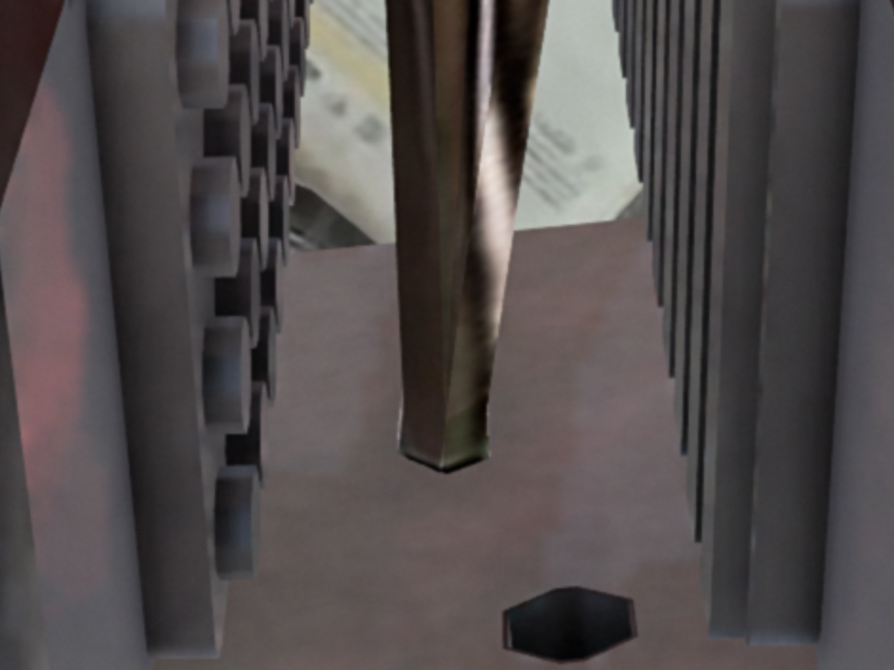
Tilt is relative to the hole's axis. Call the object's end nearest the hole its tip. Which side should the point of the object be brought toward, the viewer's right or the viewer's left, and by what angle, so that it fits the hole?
The viewer's right, 7°
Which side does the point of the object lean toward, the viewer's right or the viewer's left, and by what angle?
The viewer's left, 7°
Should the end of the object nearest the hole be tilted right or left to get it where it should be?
right
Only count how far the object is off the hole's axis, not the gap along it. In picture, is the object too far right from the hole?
No
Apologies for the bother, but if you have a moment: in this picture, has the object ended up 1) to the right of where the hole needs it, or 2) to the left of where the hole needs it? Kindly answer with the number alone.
2
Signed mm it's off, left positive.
6 mm
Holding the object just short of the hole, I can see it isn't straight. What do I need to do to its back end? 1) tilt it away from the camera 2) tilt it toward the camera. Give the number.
1
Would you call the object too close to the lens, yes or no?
No
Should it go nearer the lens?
Yes
